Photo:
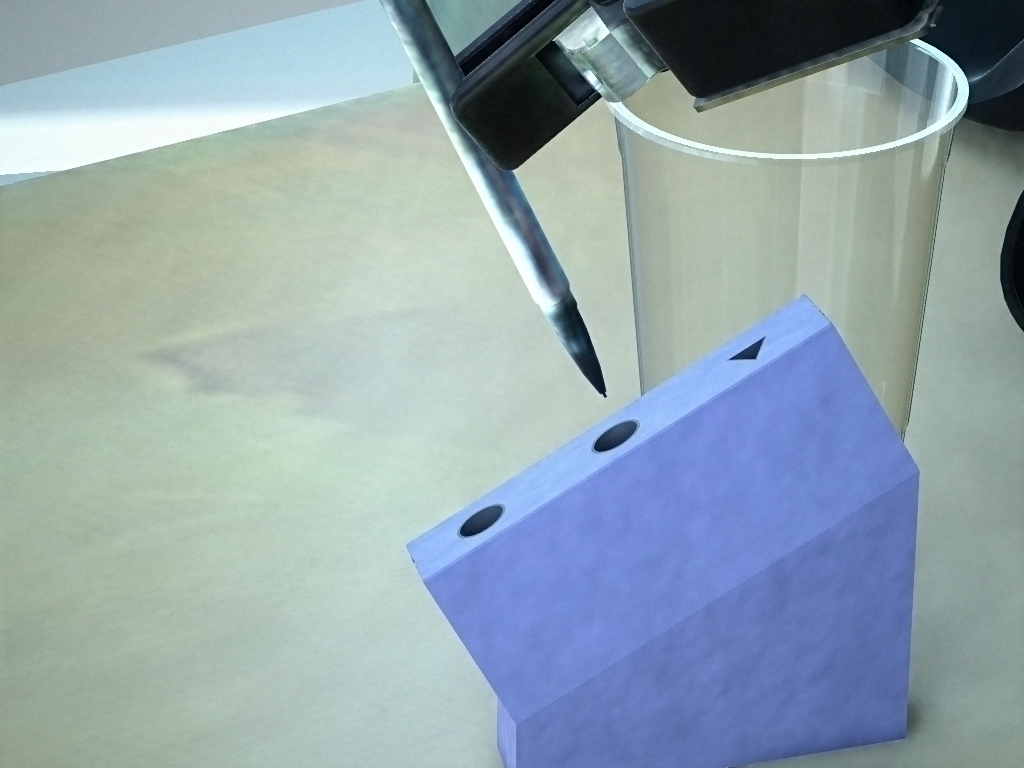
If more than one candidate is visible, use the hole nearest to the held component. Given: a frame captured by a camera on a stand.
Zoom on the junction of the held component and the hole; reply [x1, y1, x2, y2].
[500, 300, 700, 500]
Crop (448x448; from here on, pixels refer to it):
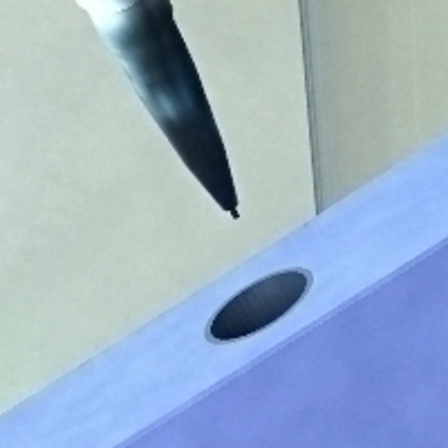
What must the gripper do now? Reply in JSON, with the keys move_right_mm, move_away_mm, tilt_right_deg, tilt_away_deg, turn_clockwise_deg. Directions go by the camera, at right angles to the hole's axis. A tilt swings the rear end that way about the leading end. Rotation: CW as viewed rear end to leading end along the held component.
{"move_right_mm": -2.8, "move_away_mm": 3.0, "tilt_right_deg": -4, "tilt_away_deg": 11, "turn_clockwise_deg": 0}
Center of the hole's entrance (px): (258, 305)
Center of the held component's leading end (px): (236, 217)
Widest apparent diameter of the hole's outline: 110 px
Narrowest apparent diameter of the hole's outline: 42 px
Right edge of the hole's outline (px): (307, 275)
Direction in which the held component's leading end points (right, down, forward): [0.40, 0.76, 0.52]
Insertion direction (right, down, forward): [0.50, 0.79, 0.35]
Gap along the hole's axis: 10.5 mm
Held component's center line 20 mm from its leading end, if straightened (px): (136, 56)
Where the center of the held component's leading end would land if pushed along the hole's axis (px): (288, 300)
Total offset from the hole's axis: 4.1 mm
